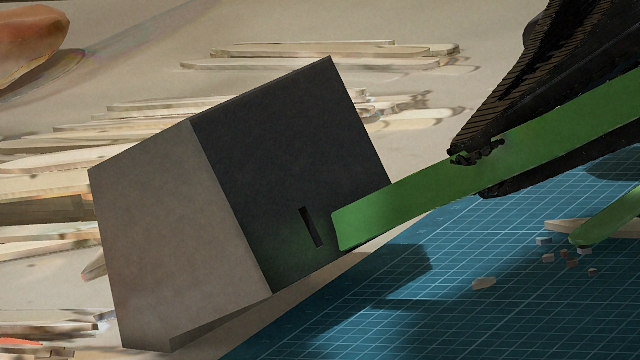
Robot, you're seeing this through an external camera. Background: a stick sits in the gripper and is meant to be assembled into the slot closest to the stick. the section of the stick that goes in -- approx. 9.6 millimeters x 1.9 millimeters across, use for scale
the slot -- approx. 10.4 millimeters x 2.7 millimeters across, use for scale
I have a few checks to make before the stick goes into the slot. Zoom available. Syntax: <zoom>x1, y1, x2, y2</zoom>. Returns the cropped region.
<zoom>270, 120, 480, 330</zoom>
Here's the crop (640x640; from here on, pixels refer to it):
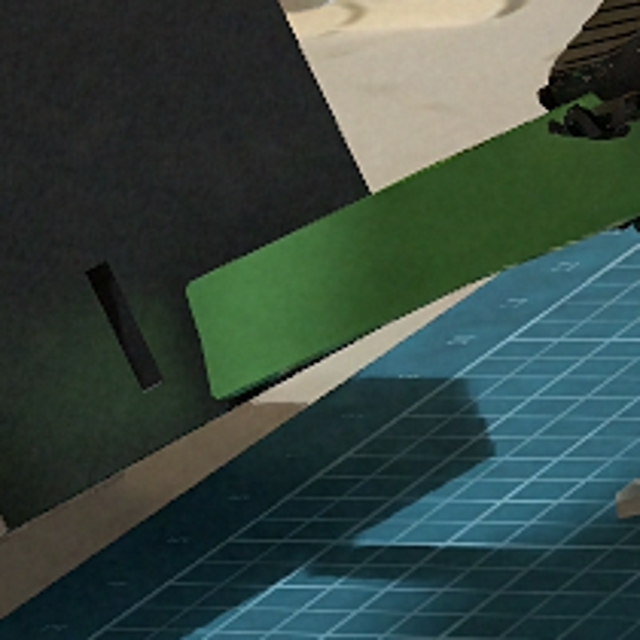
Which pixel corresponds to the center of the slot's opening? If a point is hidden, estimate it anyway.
x=125, y=326
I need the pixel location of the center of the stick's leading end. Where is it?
x=205, y=342
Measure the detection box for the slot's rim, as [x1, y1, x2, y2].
[84, 260, 164, 393]
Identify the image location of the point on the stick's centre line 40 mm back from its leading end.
x=562, y=176
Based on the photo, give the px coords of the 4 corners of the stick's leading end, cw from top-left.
x=180, y=286, x=197, y=284, x=230, y=398, x=213, y=400
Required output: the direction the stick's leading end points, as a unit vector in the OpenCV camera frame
[-0.65, 0.32, 0.68]
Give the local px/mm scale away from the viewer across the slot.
8.8
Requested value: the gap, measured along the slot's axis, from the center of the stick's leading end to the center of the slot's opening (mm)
1.6 mm
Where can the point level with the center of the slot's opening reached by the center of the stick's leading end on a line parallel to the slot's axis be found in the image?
x=191, y=348
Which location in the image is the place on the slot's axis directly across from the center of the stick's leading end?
x=138, y=320
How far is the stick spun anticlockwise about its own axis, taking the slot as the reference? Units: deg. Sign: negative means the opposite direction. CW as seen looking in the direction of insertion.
-15
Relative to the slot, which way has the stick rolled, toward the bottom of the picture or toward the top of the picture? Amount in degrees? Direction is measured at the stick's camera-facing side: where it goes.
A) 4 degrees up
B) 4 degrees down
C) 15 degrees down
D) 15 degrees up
D
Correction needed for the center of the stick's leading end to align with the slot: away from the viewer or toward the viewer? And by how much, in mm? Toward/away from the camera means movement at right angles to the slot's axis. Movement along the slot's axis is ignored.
Toward, 5.9 mm
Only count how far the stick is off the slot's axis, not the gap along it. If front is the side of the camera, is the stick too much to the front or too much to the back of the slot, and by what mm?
Too much to the back, 5.9 mm.
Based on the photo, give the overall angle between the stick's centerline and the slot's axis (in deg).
1 degree
